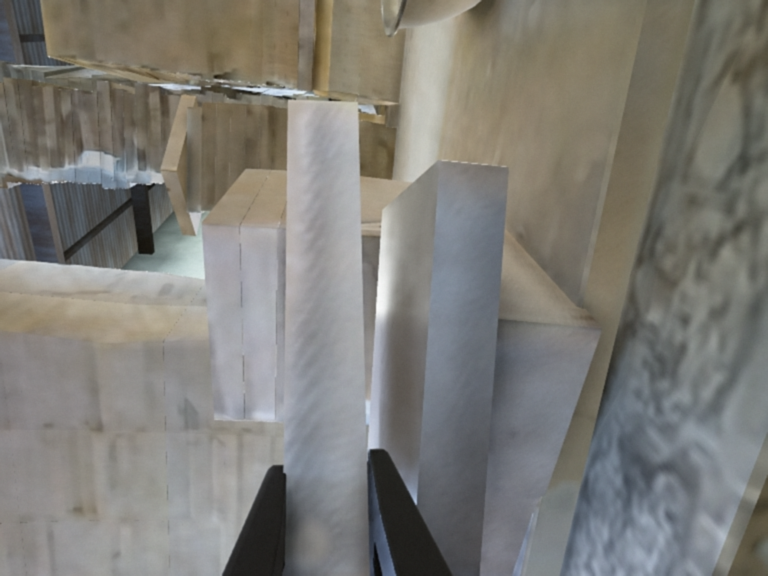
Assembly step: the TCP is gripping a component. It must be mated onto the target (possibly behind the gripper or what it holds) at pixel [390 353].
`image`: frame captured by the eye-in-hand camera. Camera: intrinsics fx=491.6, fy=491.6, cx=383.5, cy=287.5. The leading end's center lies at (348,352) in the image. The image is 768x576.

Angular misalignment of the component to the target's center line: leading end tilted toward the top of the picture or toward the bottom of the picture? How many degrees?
4° up

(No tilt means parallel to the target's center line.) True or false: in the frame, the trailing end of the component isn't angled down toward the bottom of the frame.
False

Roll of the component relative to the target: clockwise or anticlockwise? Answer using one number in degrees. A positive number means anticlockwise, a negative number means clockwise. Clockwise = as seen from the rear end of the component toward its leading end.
15

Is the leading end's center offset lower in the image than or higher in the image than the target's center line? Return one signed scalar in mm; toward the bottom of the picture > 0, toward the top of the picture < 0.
0.3

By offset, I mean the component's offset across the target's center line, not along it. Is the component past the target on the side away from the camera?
No

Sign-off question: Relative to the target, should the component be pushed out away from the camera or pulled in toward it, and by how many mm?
Out away from the camera, 8.7 mm

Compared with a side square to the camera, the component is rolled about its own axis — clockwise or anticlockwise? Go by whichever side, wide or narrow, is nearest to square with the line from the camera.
Anticlockwise
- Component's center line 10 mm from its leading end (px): (313,353)
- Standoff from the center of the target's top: 13.5 mm
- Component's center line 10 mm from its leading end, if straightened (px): (313,351)
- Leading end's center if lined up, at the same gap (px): (347,351)
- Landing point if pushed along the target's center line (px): (394,354)
